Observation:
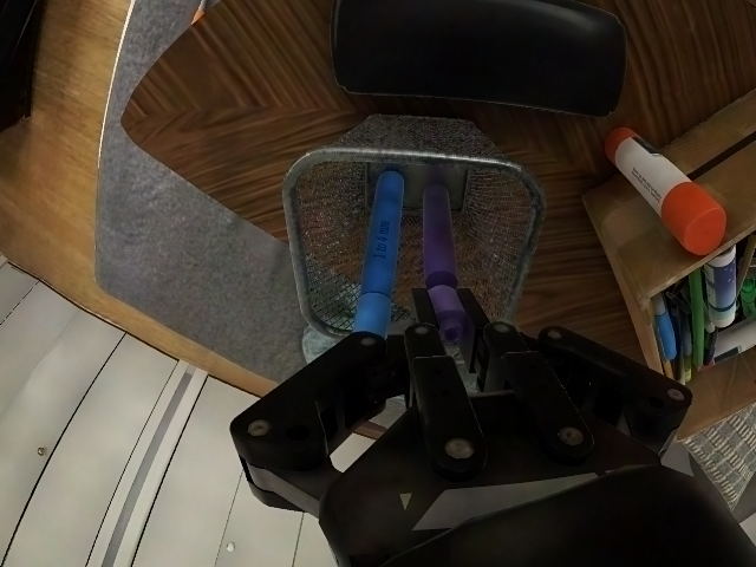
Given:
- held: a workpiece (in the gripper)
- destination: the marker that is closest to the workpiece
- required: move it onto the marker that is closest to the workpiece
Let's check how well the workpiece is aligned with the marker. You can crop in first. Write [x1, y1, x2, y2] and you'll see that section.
[390, 240, 510, 360]
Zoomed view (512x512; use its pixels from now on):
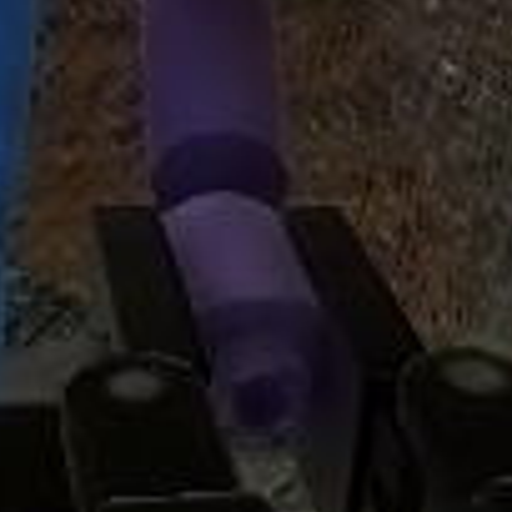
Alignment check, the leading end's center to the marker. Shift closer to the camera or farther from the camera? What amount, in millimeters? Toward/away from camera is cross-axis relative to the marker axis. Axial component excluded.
Farther, 0.4 mm
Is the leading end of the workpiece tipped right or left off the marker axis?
Left
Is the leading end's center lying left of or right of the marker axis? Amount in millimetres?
Left, 0.5 mm
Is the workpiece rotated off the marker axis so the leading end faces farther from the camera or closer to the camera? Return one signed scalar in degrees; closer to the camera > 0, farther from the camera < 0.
-10
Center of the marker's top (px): (219, 185)
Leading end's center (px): (216, 253)
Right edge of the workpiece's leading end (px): (289, 245)
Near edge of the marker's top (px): (218, 130)
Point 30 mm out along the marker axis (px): (221, 385)
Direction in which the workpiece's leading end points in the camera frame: [-0.03, -0.50, 0.86]
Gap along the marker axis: 11.4 mm
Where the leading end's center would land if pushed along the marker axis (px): (215, 182)
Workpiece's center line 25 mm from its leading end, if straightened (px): (217, 433)
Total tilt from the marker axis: 14 degrees
